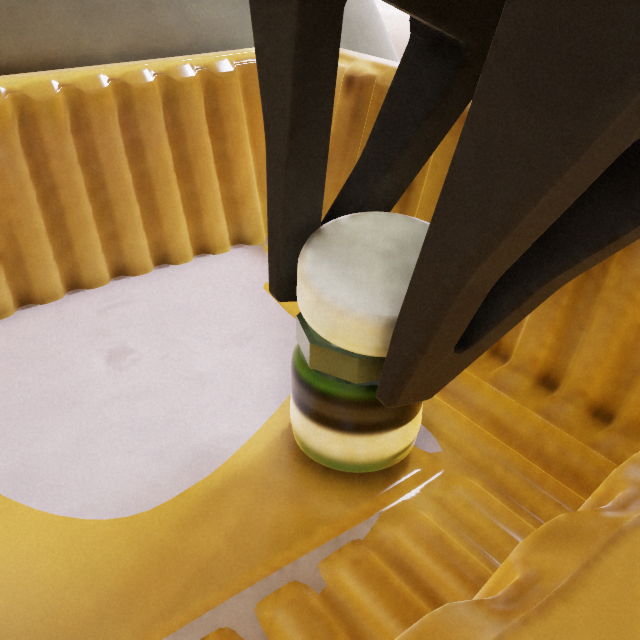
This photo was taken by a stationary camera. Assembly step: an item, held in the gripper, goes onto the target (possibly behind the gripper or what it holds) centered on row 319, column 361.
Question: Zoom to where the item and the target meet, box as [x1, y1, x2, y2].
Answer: [180, 150, 510, 480]
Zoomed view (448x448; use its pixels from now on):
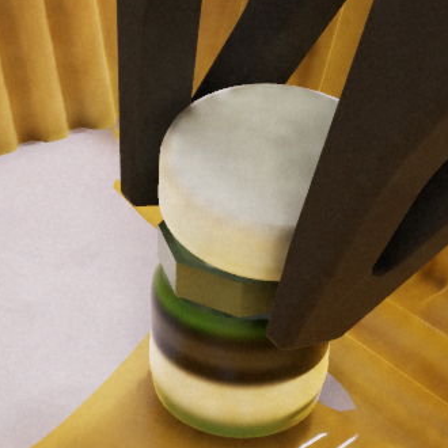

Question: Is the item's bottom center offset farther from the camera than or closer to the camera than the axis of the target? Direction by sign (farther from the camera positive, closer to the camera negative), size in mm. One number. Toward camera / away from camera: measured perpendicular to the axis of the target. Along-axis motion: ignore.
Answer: -3.2

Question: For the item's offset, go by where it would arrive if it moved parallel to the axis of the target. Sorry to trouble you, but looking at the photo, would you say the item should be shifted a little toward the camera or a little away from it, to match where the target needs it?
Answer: away

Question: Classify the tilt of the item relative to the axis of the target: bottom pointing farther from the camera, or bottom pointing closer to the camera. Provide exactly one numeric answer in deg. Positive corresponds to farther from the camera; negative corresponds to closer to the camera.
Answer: +13

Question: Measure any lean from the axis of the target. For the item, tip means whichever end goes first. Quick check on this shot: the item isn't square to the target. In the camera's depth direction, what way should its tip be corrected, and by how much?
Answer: Toward the camera, 13°

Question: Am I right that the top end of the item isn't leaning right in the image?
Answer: No

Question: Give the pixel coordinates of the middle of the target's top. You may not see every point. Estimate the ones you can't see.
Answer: (246, 230)

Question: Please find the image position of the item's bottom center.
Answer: (271, 197)

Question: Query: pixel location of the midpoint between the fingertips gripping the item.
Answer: (223, 265)

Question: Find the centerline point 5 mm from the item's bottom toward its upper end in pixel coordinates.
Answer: (274, 172)

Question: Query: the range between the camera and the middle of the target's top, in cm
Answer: 13.3 cm

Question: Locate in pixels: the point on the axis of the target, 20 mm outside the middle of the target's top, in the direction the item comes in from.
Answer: (252, 111)

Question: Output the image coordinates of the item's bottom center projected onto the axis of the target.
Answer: (248, 185)

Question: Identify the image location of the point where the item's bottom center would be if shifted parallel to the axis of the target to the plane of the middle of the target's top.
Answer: (268, 243)
